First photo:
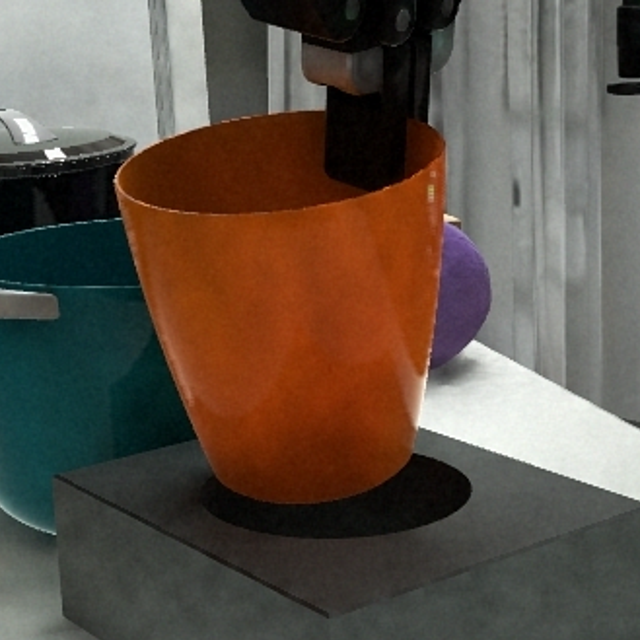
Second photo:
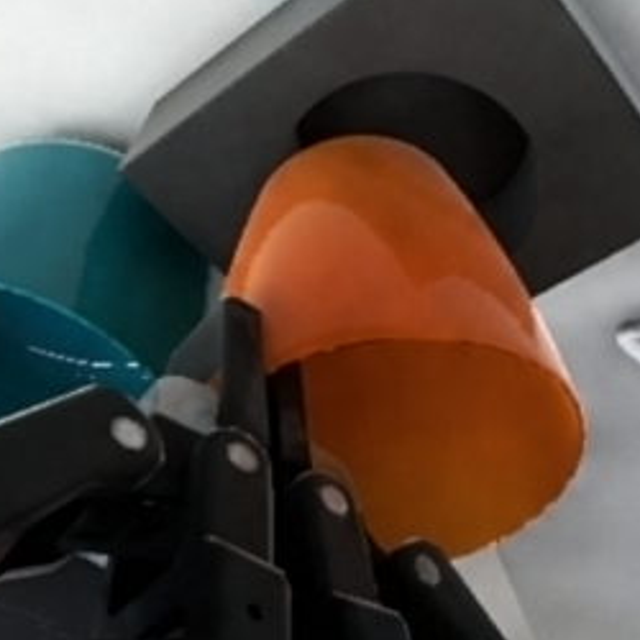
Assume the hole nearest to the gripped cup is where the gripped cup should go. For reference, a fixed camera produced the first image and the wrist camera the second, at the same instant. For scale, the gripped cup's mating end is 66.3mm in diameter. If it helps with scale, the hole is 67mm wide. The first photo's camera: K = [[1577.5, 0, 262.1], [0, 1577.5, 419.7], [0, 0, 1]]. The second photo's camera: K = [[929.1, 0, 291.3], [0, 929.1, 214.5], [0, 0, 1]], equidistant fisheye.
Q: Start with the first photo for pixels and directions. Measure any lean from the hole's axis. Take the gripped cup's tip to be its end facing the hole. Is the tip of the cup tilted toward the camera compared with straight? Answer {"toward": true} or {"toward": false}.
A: {"toward": false}
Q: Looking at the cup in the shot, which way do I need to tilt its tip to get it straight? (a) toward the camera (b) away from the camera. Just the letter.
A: a
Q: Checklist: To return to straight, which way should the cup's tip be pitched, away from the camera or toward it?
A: The tip should be pitched 10° toward the camera.
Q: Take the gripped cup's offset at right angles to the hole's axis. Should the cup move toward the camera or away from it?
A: toward
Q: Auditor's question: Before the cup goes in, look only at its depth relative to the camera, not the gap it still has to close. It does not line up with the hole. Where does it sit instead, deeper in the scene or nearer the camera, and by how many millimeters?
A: Deeper in the scene, 13.1 mm
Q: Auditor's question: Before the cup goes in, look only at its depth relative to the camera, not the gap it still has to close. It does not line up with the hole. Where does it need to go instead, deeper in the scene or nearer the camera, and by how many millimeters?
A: Nearer the camera, 13.1 mm
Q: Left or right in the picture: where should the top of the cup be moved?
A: Right
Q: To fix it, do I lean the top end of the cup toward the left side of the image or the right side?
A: Right side
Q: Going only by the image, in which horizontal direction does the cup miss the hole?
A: Leftward
